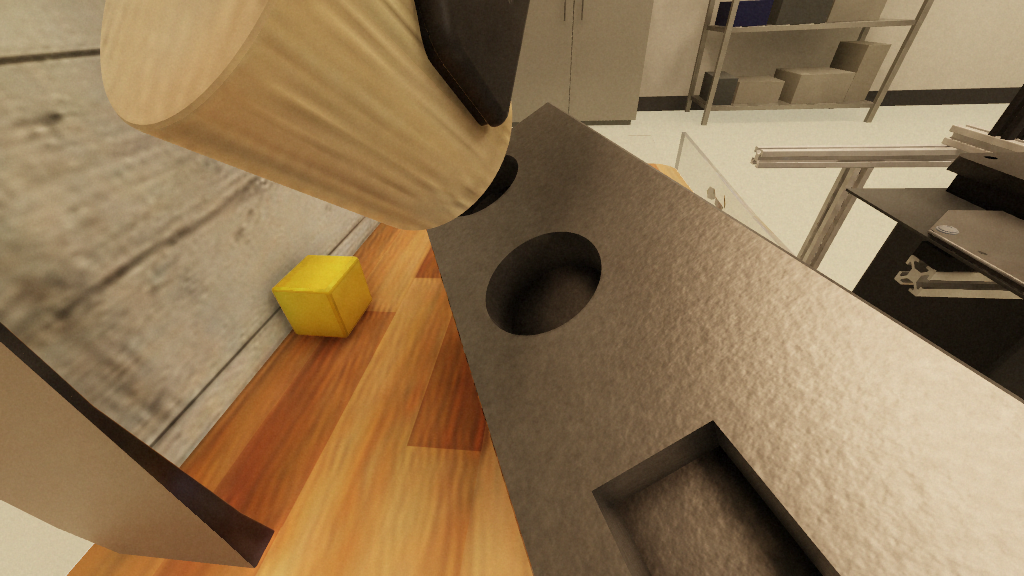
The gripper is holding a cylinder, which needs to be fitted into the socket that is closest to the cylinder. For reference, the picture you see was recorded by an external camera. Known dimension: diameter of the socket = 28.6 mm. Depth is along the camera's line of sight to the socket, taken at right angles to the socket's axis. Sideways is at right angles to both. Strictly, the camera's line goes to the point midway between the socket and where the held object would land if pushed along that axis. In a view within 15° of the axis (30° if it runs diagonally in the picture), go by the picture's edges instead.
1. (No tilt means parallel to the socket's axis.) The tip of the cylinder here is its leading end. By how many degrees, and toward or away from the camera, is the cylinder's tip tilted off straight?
26.7 degrees, away from the camera.

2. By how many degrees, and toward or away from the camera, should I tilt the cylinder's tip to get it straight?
26.7 degrees, toward the camera.

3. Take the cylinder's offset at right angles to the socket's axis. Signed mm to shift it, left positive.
-1.4 mm

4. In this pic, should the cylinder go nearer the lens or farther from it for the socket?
Farther

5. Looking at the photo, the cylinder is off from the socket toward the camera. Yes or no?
Yes
